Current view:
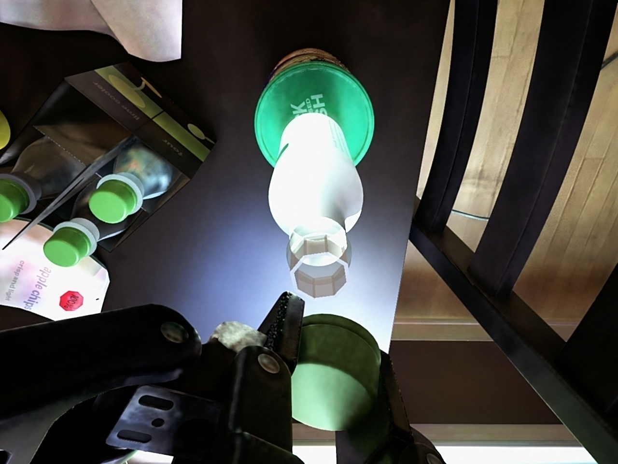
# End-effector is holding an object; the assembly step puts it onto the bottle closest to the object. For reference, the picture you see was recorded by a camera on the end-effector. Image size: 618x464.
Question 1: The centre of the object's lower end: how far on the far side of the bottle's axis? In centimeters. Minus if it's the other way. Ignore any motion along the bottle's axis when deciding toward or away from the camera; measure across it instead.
+0.1
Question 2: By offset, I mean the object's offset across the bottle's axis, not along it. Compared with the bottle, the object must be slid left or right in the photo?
Left
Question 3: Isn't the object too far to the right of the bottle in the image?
Yes
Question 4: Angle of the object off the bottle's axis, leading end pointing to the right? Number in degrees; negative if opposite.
+13
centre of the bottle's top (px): (320, 277)
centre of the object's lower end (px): (331, 349)
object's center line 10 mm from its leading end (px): (325, 378)
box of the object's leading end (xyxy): [285, 313, 380, 382]
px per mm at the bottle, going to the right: 2.8
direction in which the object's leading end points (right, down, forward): [0.22, -0.50, 0.84]
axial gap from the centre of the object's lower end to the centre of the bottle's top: 3.3 cm
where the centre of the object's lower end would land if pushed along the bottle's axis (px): (326, 278)
